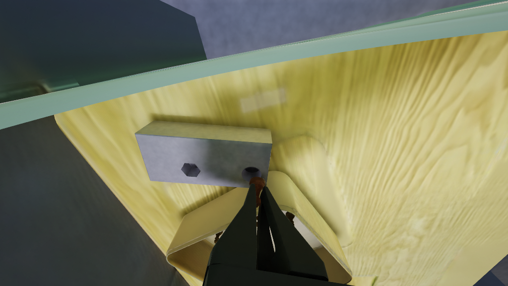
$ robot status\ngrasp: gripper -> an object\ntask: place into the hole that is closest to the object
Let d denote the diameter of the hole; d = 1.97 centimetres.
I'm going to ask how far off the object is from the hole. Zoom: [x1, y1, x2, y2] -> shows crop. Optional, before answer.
[210, 130, 310, 230]
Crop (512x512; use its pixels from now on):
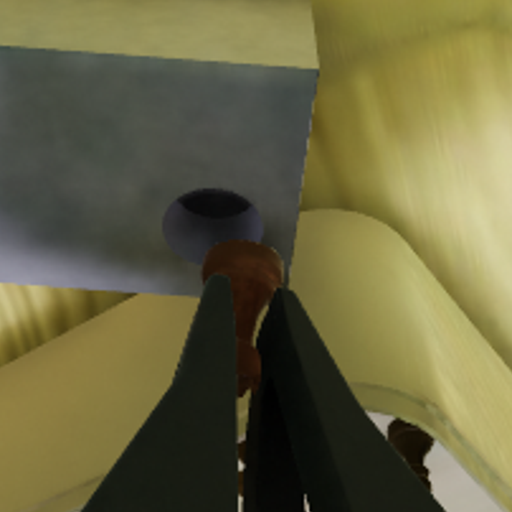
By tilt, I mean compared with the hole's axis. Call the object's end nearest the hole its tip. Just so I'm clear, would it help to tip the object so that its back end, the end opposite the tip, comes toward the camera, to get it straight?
Yes
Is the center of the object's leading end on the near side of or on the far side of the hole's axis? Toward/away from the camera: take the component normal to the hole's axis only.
Far side
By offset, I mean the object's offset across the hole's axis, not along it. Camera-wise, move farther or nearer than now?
Nearer
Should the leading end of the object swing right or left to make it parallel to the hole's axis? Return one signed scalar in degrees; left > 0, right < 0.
2.6
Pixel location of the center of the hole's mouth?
(212, 228)
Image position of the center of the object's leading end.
(243, 263)
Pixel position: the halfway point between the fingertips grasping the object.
(243, 304)
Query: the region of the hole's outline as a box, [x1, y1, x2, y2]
[162, 188, 262, 266]
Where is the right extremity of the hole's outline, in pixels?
(263, 231)
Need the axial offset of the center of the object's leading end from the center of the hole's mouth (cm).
0.50
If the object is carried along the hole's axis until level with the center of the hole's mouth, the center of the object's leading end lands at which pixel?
(243, 245)
